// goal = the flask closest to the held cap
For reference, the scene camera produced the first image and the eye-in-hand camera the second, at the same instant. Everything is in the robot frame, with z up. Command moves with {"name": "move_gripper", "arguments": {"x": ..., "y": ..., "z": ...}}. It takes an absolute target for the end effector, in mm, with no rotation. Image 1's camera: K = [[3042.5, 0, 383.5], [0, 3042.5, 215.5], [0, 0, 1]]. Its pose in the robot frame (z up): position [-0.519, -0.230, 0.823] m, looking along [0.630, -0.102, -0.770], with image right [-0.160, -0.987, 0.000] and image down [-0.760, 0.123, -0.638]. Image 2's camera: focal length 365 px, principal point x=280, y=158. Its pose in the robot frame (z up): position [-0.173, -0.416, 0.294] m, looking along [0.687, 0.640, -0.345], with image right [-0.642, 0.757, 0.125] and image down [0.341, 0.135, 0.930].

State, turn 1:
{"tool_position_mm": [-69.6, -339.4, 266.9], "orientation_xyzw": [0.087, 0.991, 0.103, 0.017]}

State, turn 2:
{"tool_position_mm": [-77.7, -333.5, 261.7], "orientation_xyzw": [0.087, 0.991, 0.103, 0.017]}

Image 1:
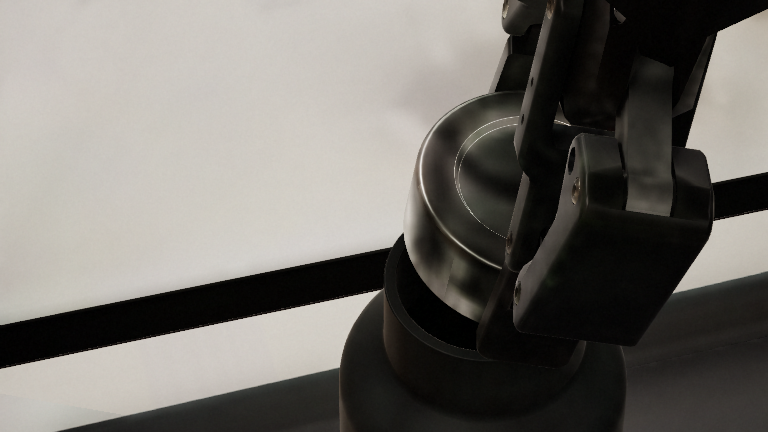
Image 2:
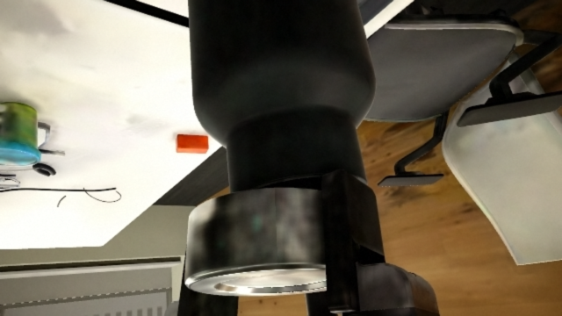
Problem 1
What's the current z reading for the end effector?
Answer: 261.7 mm
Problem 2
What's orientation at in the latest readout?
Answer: [0.087, 0.991, 0.103, 0.017]
